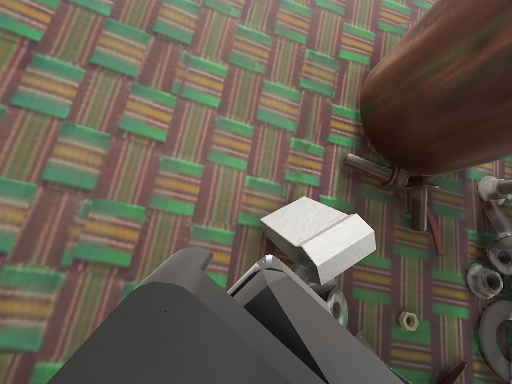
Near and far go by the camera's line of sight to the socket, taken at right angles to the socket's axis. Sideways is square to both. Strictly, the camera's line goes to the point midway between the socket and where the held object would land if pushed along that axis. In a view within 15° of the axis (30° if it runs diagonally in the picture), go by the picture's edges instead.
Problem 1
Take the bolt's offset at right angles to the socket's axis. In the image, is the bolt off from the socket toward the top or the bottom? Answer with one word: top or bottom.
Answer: bottom

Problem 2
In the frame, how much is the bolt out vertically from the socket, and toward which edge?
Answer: 0.9 mm, toward the bottom edge

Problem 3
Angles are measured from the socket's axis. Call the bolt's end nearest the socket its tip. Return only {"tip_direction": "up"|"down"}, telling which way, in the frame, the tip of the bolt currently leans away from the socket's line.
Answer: {"tip_direction": "up"}

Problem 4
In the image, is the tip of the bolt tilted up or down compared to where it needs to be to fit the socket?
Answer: up

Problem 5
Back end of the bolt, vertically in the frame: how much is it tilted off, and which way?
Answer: 21°, down
